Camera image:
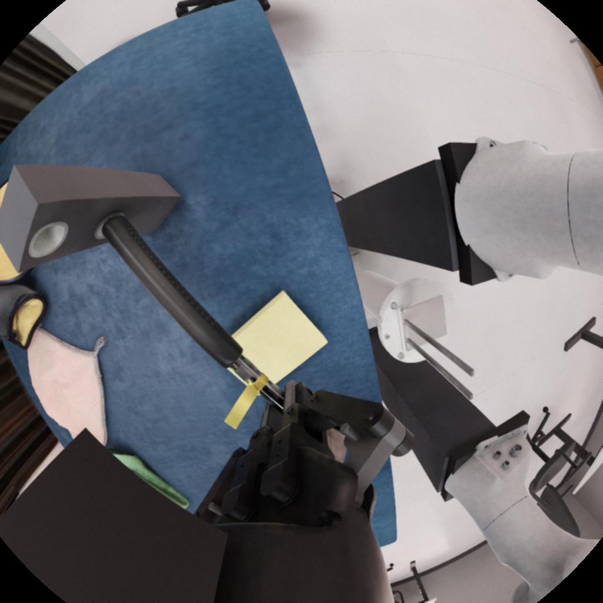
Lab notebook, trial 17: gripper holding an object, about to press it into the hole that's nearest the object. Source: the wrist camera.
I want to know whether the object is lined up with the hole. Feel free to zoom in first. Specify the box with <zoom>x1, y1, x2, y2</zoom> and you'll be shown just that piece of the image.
<zoom>60, 180, 210, 330</zoom>
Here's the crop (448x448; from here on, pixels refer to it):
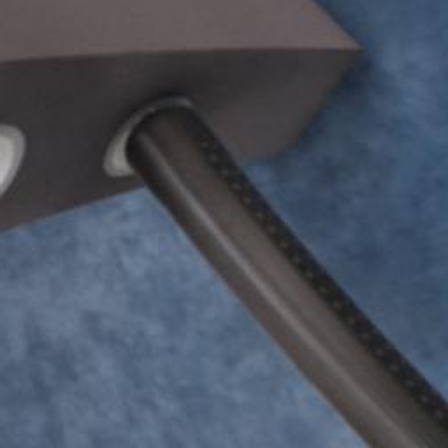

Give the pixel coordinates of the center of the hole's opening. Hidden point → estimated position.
(148, 136)

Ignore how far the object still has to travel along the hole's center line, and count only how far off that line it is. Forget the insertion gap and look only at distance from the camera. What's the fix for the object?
Move it away from the camera.

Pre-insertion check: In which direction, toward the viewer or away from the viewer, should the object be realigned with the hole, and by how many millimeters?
Away from the viewer, 8.9 mm

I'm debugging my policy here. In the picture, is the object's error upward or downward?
Upward

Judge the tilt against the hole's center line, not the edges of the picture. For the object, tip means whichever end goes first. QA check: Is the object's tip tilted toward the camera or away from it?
The tip is tilted 5° away from the camera.

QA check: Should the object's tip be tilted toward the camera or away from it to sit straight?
The tip should be tilted 5° toward the camera.

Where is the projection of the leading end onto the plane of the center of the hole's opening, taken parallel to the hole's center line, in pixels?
(146, 116)

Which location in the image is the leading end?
(159, 130)

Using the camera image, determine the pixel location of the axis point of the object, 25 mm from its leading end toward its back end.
(213, 201)
